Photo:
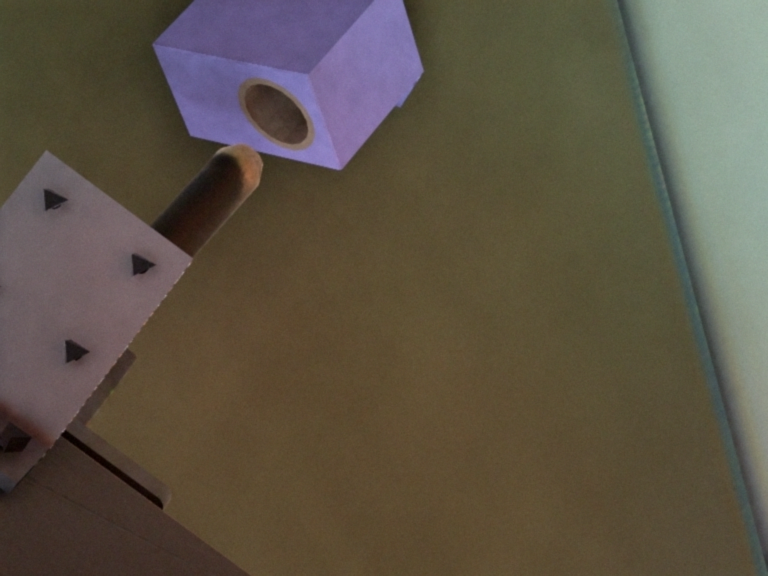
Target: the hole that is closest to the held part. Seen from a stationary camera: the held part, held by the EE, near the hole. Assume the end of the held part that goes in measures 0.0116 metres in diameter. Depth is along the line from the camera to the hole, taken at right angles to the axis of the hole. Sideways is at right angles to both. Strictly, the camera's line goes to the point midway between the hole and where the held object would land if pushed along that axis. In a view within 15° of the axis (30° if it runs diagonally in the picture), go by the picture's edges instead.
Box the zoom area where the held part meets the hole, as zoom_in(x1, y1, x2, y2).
zoom_in(140, 60, 370, 290)
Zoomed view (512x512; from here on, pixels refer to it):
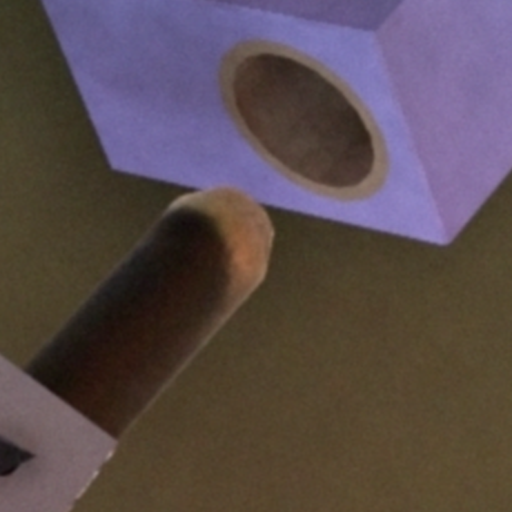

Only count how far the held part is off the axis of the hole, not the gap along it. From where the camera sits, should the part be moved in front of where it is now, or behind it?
behind

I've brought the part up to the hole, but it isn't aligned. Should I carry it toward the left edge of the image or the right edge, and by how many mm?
The left edge, 1.6 mm

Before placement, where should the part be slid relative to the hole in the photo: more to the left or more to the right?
It should be slid more to the left.

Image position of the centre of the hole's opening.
[303, 121]

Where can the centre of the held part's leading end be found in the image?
[241, 215]

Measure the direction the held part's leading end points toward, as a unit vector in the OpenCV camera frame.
[0.53, -0.66, 0.53]

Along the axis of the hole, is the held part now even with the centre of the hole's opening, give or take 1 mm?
No

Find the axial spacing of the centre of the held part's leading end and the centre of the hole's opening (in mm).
16.7

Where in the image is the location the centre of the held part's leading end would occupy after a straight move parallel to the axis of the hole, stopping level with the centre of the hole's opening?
[334, 110]
